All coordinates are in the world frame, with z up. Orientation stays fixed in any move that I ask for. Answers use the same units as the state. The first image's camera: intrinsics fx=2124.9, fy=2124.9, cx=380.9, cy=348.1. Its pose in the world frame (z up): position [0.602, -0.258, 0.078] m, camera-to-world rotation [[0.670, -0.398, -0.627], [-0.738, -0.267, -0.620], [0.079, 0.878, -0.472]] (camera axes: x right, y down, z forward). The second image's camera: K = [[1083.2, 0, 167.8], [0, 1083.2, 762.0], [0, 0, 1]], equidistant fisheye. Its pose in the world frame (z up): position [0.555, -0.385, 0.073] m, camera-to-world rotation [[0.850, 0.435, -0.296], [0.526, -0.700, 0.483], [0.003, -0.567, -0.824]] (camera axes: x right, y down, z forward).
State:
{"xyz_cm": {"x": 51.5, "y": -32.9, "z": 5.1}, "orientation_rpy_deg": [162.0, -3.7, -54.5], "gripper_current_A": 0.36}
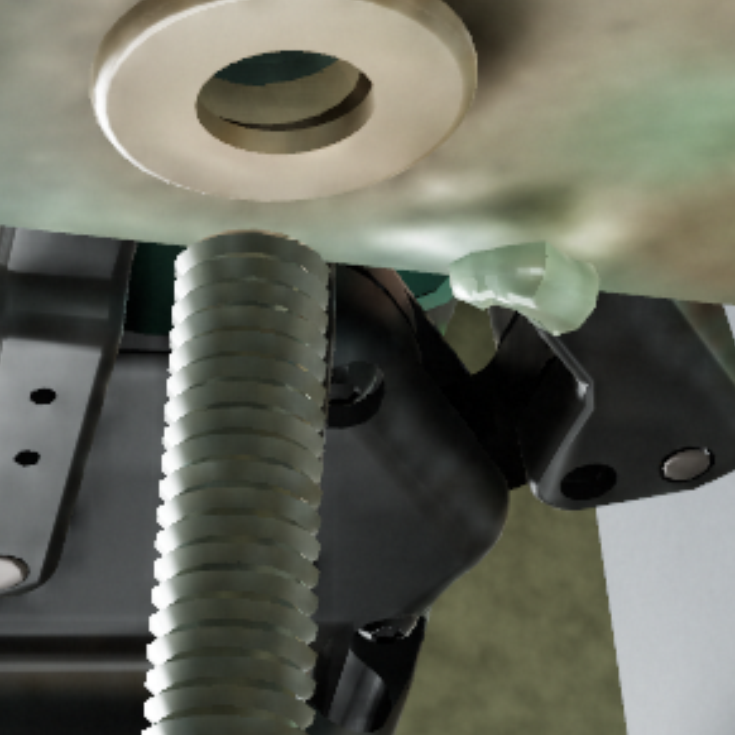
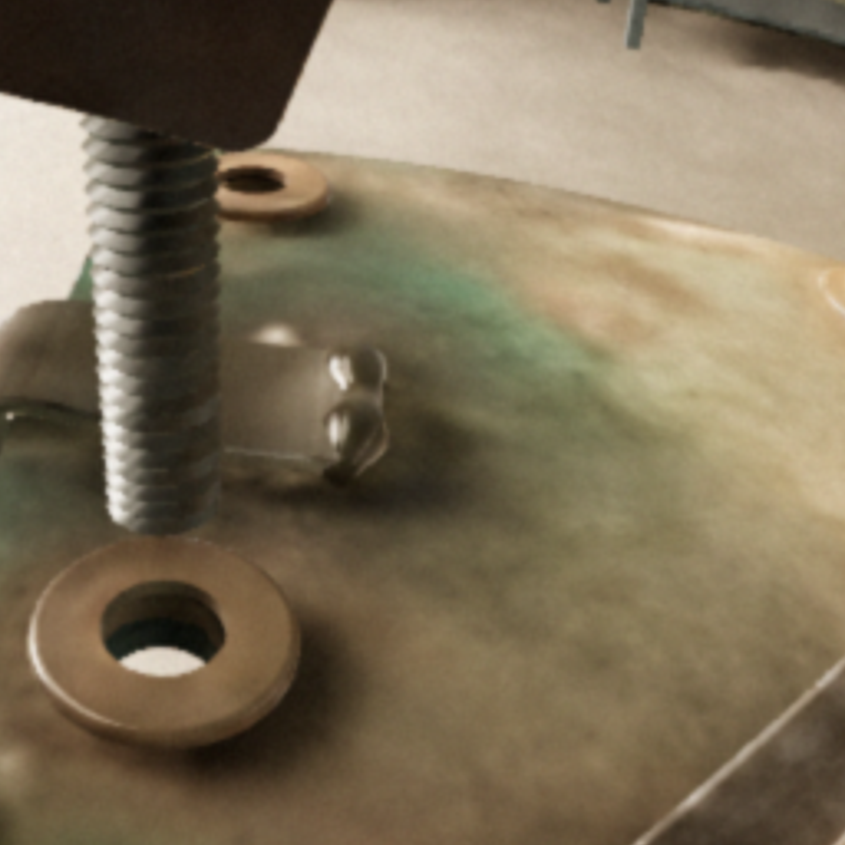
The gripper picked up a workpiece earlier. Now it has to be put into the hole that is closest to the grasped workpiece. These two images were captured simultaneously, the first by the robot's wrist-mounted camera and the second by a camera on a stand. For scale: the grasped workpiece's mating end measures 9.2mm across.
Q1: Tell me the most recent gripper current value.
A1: 0.36 A

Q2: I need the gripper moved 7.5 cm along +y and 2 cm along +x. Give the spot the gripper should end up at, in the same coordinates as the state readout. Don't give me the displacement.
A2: {"x": 53.5, "y": -25.4, "z": 5.1}

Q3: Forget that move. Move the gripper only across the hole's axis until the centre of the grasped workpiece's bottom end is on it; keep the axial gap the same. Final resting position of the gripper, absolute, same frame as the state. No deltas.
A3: {"x": 51.6, "y": -33.1, "z": 5.1}
